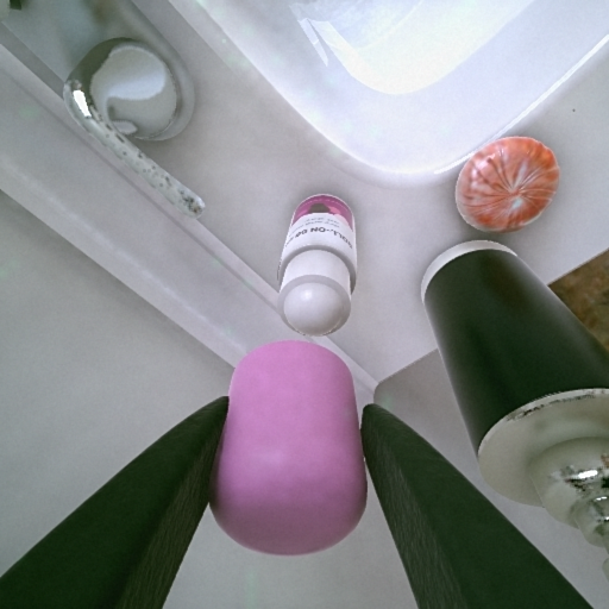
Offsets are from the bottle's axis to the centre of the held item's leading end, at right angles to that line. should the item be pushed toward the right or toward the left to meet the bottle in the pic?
toward the right
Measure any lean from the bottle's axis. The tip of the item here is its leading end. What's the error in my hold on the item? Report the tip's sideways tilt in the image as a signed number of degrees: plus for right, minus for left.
-4.5°
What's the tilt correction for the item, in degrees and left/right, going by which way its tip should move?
4.5° right
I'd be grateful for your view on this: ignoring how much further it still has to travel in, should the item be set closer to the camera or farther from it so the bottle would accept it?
farther
